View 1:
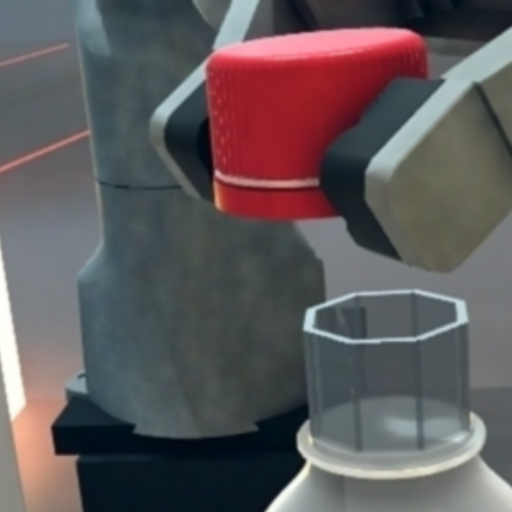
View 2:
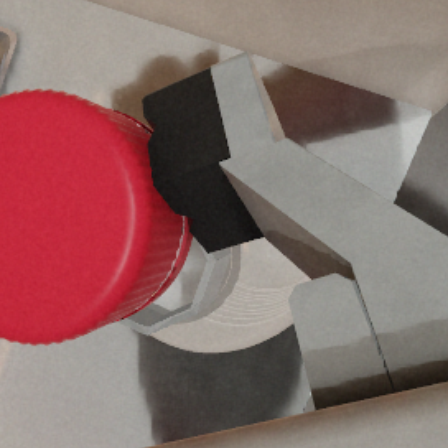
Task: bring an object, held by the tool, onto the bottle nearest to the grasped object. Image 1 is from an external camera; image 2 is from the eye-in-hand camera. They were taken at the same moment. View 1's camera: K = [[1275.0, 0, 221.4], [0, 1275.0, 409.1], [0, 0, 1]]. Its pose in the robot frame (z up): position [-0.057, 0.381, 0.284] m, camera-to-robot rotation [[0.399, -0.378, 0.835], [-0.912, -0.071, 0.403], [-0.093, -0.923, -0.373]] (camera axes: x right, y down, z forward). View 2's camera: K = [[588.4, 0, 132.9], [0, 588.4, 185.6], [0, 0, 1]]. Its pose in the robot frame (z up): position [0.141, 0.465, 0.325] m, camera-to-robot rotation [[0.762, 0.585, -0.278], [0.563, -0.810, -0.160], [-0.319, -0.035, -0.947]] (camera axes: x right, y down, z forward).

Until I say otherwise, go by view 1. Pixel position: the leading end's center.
(325, 195)

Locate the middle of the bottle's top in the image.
(384, 315)

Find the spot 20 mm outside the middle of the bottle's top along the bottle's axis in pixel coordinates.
(378, 185)

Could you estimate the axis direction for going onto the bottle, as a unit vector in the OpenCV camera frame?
[0.09, 0.92, 0.37]

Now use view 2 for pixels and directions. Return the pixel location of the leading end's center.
(92, 215)

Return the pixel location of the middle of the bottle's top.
(143, 262)

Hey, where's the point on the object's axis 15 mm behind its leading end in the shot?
(47, 215)

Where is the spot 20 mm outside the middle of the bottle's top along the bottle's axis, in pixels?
(103, 273)

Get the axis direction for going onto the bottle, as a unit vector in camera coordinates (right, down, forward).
[0.32, 0.03, 0.95]

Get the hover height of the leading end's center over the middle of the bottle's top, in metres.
0.0200

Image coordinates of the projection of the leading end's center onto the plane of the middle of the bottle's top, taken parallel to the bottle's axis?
(134, 213)

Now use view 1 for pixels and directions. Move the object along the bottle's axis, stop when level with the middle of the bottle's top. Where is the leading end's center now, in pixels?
(333, 327)

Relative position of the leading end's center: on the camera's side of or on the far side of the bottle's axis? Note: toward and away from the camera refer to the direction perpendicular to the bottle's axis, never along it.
Camera's side

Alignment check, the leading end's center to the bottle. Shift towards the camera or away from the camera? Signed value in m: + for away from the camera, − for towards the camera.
0.0043

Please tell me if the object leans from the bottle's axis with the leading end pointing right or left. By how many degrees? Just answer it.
1° right

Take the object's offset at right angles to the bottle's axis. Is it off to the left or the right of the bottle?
left

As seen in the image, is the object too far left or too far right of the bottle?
Too far left
